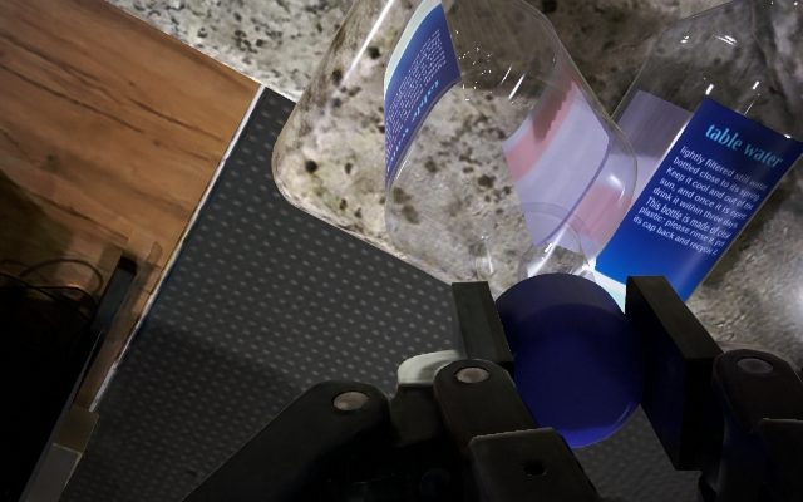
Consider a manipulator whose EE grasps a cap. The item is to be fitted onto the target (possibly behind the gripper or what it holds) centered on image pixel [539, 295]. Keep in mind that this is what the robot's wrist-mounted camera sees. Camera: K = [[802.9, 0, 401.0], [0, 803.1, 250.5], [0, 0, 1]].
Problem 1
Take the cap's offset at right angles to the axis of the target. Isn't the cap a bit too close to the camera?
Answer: No
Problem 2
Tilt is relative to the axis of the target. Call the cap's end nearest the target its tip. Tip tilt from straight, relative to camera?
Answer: 12° away from the camera.
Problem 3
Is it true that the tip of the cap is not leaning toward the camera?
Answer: Yes
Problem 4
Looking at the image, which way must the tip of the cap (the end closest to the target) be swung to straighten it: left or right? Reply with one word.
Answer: right
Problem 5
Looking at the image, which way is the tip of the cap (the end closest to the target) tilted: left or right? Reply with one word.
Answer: left
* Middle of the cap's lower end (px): (551, 341)
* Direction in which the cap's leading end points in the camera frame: [-0.02, -0.32, 0.95]
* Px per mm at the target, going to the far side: 3.6
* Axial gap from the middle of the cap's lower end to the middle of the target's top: 13 mm
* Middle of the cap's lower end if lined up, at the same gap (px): (550, 331)
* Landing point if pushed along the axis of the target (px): (540, 304)
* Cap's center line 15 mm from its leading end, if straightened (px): (566, 388)
